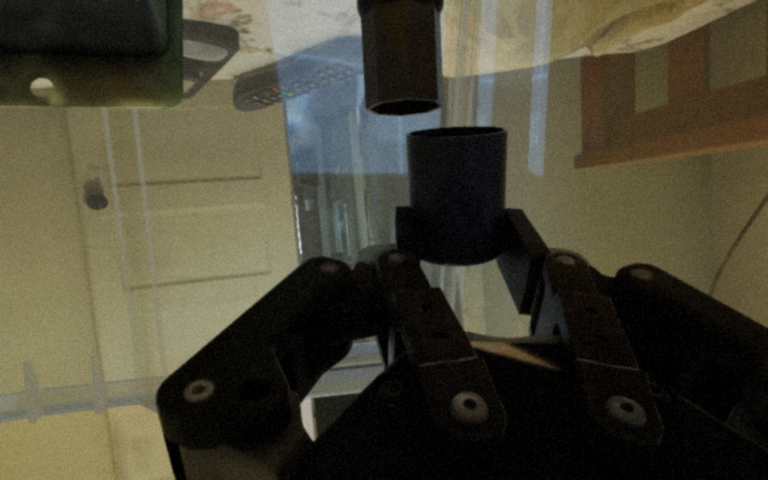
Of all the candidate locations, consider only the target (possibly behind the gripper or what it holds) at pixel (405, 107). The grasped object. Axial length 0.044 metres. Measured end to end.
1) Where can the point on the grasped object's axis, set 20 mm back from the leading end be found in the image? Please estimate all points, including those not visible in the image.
(456,188)

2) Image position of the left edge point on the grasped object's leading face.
(405,134)

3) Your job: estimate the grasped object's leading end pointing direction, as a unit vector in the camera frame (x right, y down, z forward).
[-0.06, -0.95, -0.32]

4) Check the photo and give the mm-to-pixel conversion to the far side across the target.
0.6

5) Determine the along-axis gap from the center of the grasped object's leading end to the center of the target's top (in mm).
11

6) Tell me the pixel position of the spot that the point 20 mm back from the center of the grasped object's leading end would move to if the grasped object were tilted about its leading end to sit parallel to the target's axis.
(458,189)

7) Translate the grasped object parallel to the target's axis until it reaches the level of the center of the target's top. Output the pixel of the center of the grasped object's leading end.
(454,97)

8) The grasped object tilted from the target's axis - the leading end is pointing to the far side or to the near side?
Near side

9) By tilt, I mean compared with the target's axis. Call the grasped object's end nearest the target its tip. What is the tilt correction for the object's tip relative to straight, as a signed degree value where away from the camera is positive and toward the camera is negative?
+14.5°

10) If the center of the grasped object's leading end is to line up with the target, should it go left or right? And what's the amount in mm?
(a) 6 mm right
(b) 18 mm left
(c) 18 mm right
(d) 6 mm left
b

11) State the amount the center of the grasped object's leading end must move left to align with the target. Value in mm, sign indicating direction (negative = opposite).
18

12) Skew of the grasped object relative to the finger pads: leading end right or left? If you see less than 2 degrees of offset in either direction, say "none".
Left

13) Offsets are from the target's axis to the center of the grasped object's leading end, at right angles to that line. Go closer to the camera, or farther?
Farther.

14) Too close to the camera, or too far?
Too close.

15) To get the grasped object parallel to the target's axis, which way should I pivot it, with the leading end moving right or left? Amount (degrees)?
1.1 degrees left
